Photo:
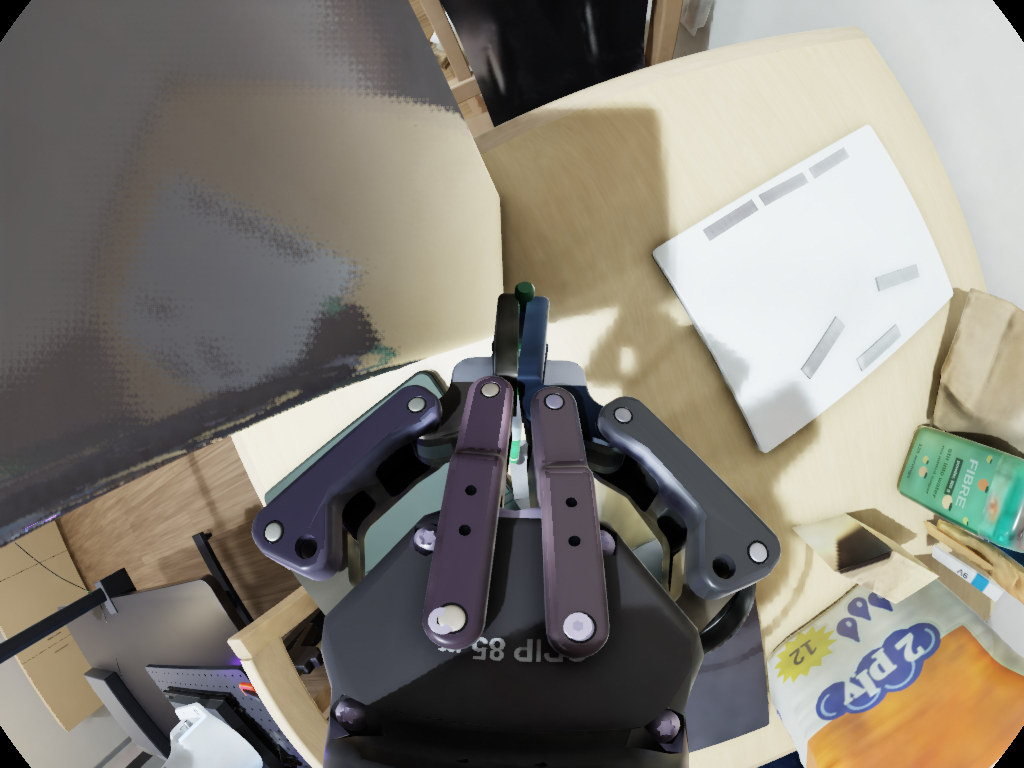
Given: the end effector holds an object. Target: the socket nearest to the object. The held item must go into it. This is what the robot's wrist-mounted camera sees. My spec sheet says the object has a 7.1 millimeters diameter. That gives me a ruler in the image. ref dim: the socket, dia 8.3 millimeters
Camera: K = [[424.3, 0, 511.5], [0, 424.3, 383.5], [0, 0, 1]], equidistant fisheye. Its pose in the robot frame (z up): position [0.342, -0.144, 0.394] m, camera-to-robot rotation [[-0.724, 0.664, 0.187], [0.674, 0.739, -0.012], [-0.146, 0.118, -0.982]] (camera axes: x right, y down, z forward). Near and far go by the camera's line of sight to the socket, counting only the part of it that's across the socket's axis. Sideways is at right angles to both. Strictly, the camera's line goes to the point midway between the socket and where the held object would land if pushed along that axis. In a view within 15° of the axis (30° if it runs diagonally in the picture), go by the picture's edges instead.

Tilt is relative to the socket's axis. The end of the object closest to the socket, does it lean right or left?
It leans left.

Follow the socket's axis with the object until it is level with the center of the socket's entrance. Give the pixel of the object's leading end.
(513, 464)

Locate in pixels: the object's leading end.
(513, 463)

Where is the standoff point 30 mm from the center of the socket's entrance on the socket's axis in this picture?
(514, 447)

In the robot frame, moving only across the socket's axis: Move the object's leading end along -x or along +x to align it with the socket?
-x

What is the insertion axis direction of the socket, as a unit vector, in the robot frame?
[0.36, 0.39, -0.85]

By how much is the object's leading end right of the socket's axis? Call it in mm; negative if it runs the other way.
-5

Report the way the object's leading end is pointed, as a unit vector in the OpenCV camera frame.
[-0.02, 0.47, 0.88]

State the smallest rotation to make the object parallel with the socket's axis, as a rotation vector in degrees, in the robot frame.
[2, 7, 4]

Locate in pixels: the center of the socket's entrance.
(519, 459)

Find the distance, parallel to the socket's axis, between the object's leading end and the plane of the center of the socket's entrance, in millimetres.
Can't tell exactly at this size: about 0 to 16 mm. A closer look would help.

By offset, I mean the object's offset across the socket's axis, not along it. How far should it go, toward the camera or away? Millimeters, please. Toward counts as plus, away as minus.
-2 mm
